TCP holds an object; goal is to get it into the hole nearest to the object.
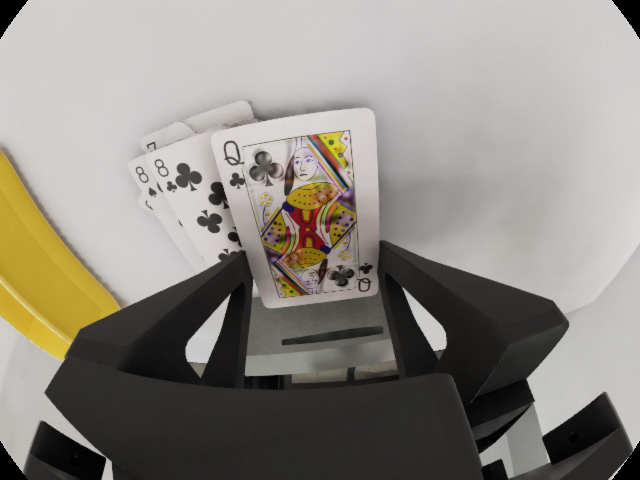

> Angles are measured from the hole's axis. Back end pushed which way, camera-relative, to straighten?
Toward the camera.
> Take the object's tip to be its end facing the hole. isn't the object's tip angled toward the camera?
yes
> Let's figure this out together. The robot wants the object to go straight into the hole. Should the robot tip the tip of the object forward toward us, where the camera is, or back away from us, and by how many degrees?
Back away from us, 9 degrees.
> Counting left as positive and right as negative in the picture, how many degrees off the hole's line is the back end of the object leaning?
-4°
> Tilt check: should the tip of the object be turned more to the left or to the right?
right
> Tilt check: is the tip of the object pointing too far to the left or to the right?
left
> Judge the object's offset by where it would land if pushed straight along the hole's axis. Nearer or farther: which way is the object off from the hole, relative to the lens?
Farther
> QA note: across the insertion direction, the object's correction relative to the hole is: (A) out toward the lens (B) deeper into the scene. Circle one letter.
A
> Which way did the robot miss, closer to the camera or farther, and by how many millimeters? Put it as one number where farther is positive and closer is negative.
+2 mm
